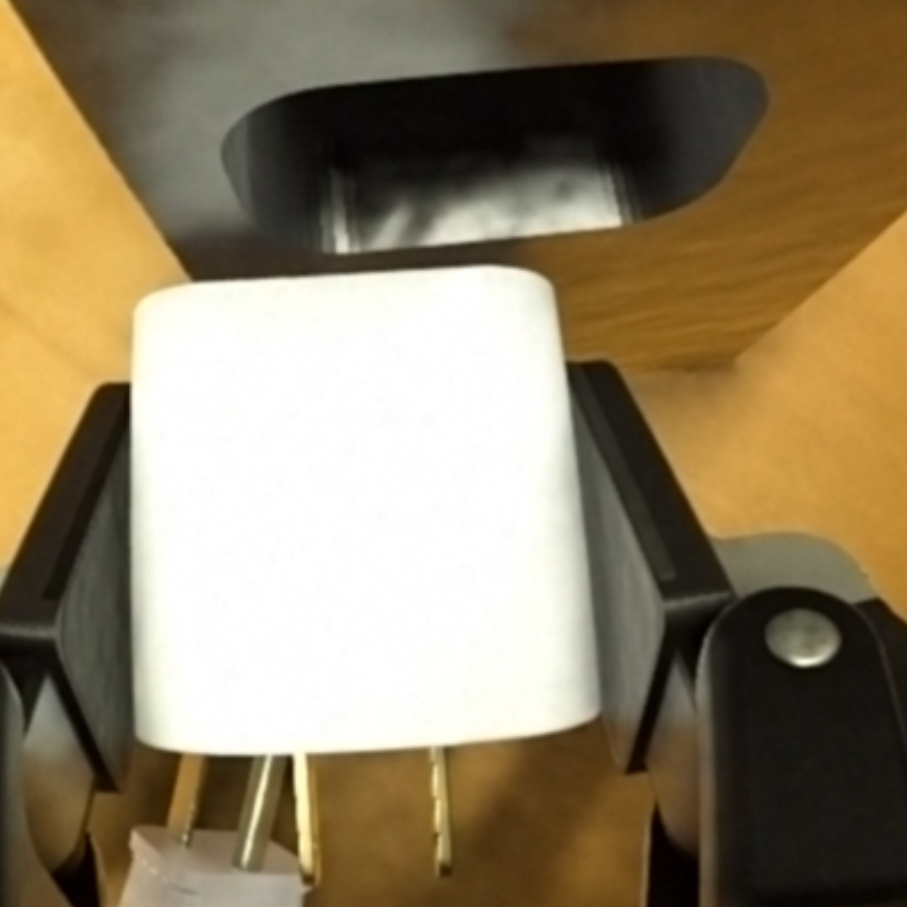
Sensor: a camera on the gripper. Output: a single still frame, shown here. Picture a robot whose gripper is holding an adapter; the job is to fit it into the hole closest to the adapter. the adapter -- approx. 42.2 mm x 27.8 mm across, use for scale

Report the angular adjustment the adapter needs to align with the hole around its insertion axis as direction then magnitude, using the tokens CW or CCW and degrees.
CCW 3
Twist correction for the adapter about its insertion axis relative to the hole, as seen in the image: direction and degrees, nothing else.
counterclockwise 3°
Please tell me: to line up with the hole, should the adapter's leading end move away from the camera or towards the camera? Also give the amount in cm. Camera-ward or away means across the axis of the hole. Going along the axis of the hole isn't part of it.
Towards, 2.31 cm
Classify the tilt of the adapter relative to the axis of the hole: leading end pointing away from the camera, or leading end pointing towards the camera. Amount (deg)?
Away, 1°
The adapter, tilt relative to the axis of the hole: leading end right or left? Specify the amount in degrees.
Right, 1°
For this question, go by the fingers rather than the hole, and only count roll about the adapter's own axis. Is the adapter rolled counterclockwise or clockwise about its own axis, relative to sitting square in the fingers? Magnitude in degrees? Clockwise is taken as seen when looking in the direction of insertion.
Clockwise, 1°
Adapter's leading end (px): (345, 322)
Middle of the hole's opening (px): (500, 169)
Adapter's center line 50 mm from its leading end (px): (373, 807)
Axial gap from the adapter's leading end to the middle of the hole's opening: 0.41 cm
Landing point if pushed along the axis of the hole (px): (342, 285)
